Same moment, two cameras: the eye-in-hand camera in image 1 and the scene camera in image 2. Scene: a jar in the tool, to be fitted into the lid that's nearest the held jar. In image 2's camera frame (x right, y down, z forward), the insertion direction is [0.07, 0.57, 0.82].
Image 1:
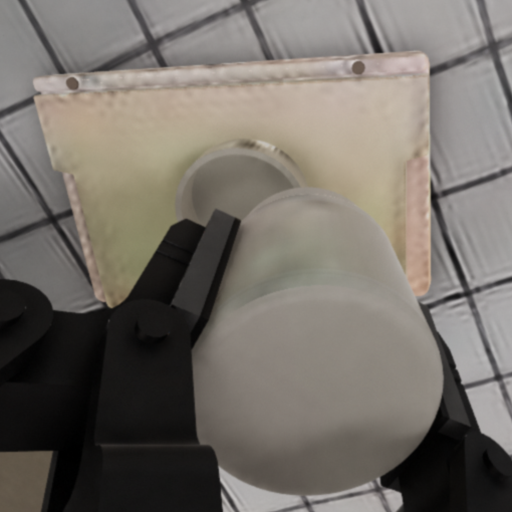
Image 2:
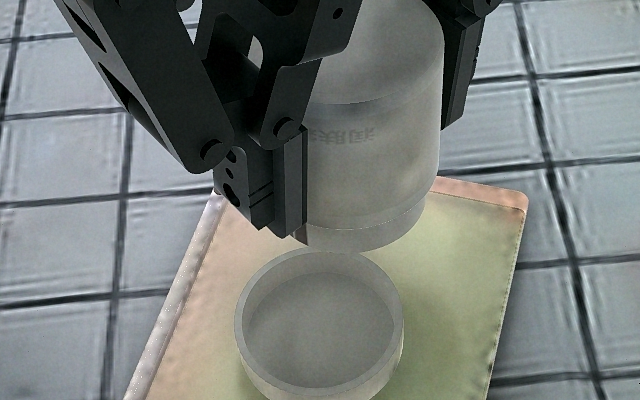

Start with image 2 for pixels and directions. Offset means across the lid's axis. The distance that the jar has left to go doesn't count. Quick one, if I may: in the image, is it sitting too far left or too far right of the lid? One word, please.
right
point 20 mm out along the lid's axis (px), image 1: [225, 239]
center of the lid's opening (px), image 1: [240, 212]
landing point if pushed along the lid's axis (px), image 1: [313, 216]
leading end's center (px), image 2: [348, 193]
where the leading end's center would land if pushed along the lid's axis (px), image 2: [351, 244]
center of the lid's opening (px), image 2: [318, 317]
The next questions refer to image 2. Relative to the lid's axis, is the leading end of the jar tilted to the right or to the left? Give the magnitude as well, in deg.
left, 1.4°
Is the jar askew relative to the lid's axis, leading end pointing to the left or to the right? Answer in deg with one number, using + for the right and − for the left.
-1.4
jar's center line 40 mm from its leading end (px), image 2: [342, 79]
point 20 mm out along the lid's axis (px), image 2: [312, 280]
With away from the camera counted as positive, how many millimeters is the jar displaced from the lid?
22.6 mm
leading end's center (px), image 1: [306, 254]
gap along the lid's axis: 25.5 mm
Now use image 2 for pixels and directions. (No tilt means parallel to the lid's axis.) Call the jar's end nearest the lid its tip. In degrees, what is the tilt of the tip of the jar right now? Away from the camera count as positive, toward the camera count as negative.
-7.0°
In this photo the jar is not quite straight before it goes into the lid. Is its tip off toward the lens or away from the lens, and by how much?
Toward the lens, 7.0°
